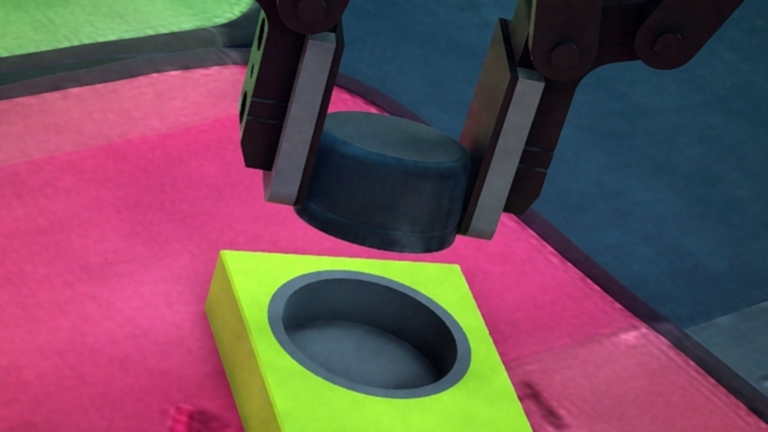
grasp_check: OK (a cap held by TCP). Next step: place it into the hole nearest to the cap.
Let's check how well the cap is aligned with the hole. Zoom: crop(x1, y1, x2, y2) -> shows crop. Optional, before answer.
crop(100, 0, 530, 430)
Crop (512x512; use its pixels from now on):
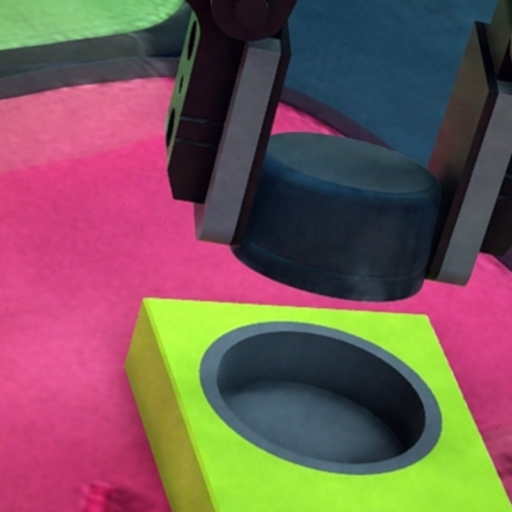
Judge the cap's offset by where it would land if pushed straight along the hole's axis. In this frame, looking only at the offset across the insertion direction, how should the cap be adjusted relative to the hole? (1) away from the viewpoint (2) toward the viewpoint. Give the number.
1
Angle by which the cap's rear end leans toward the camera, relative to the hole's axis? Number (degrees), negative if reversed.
-14.5
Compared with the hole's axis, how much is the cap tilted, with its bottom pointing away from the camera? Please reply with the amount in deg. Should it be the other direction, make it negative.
-14.5
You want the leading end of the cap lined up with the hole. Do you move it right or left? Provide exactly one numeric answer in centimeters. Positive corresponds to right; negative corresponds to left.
0.56
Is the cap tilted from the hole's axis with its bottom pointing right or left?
Right
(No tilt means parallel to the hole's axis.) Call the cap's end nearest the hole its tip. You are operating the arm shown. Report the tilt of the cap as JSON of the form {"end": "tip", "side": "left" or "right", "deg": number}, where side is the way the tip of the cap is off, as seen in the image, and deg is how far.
{"end": "tip", "side": "right", "deg": 3.5}
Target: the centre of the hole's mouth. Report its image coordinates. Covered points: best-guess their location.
(321, 396)
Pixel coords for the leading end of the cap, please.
(324, 265)
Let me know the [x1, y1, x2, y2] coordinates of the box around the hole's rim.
[216, 331, 425, 463]
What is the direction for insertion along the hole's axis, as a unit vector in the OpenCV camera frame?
[-0.25, 0.81, 0.53]
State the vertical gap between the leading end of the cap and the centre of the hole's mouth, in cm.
2.81 cm
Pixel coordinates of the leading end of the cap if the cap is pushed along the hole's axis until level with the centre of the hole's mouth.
(282, 405)
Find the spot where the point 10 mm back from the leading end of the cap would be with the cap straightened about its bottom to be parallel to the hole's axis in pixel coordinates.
(340, 214)
